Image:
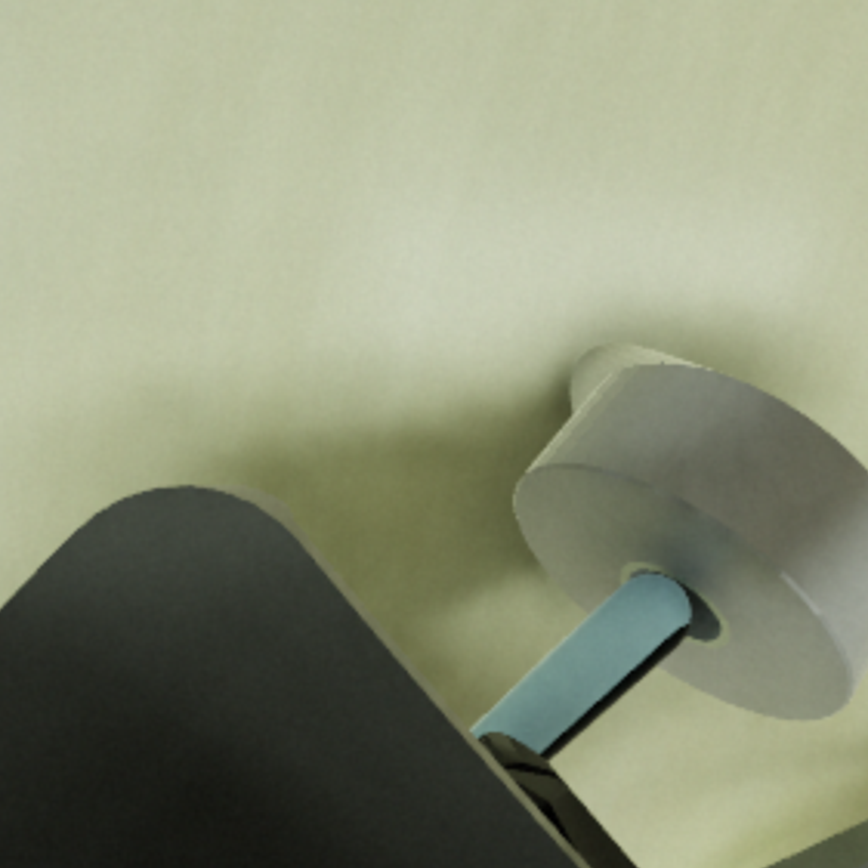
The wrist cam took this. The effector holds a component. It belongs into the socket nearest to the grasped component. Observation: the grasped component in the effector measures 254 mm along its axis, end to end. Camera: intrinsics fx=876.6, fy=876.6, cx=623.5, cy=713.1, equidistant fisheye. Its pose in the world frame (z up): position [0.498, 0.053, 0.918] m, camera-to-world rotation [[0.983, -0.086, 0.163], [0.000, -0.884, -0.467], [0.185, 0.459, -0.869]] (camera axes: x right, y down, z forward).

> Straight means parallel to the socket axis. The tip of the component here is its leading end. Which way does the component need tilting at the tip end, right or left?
Left
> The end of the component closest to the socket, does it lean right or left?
It leans right.
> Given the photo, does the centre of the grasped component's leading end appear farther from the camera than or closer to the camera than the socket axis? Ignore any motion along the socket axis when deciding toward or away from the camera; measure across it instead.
Closer
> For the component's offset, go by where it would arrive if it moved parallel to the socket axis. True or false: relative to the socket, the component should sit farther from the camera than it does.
True
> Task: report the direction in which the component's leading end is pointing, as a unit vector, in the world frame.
[0.80, 0.45, -0.40]
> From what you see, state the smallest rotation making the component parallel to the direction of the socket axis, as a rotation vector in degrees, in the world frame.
[1, 7, 11]
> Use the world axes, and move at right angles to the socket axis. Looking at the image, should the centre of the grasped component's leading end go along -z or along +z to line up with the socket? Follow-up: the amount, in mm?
-z, 7.2 mm
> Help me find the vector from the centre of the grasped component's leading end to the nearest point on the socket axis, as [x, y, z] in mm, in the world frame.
[0.7, -6.5, -7.2]
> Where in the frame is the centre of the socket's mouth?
[674, 606]
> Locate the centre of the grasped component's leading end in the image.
[677, 589]
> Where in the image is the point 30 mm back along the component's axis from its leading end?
[541, 710]
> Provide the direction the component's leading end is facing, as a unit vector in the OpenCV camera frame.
[0.71, -0.65, 0.27]
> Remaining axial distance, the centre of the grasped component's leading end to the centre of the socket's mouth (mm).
1.1 mm
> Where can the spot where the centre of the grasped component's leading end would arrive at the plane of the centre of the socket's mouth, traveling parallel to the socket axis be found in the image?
[681, 584]
